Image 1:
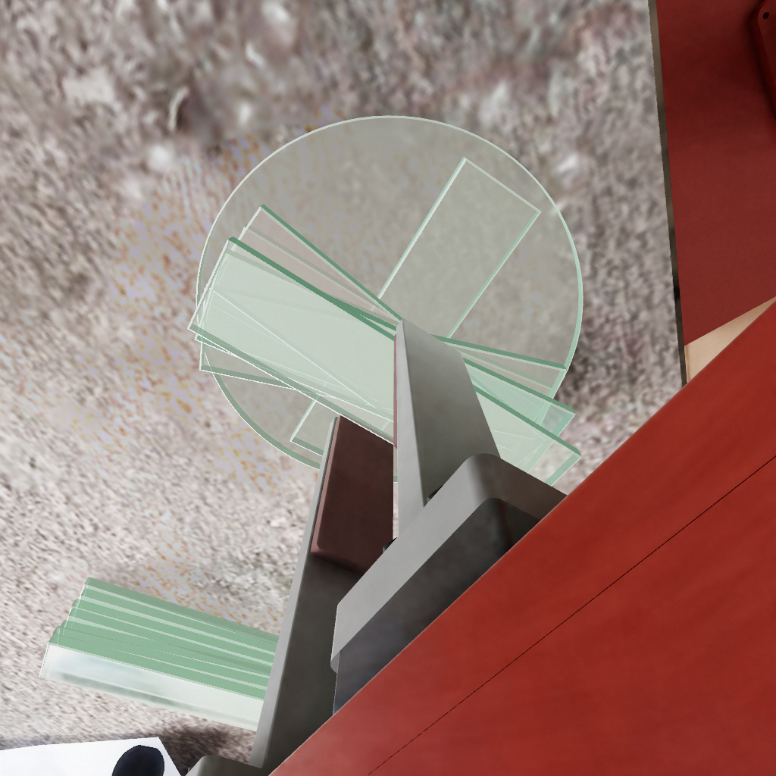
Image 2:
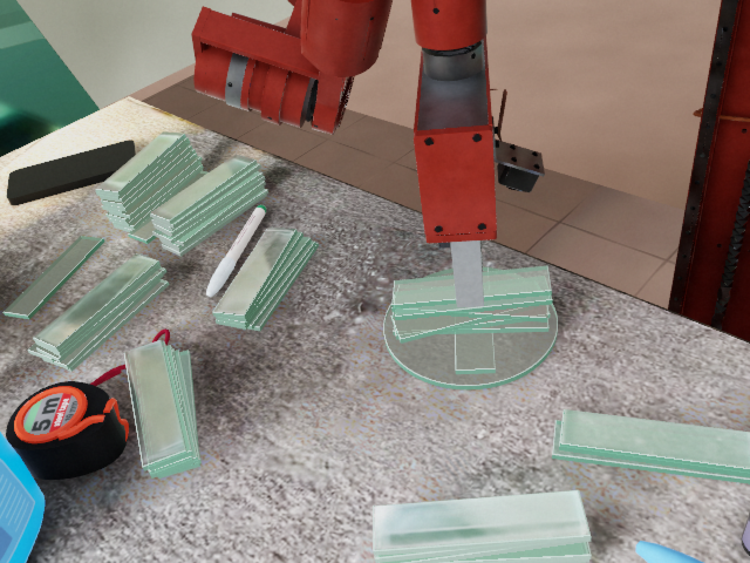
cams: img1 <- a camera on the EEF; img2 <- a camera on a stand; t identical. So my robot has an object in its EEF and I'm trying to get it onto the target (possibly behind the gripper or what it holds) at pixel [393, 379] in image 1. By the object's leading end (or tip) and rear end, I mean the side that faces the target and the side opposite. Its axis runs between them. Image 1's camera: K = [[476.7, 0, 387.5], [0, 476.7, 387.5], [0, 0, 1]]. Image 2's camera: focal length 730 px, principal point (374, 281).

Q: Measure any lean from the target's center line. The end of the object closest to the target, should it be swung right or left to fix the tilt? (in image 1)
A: It should be swung left.

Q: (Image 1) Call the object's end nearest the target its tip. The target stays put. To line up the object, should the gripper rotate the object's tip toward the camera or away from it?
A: Rotate the tip 2° toward the camera.

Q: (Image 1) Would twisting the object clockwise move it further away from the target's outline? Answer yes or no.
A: Yes

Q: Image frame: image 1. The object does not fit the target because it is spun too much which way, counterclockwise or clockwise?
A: clockwise

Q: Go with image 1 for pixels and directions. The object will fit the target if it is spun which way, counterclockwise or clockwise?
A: counterclockwise
